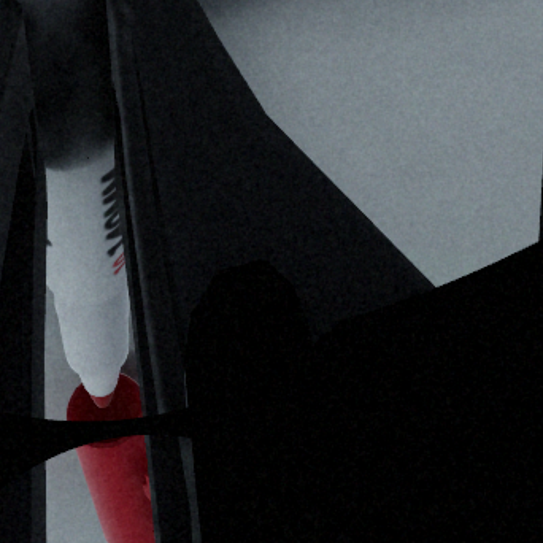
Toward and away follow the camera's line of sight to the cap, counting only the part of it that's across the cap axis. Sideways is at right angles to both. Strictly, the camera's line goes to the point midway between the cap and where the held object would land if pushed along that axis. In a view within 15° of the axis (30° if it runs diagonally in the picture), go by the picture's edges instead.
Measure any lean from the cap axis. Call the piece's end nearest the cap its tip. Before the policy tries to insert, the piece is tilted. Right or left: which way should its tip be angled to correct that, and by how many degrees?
Right, 5 degrees

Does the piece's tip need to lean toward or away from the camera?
It needs to lean toward the camera.

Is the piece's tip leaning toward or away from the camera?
It's leaning away from the camera.

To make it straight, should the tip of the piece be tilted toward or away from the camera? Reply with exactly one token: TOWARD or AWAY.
TOWARD
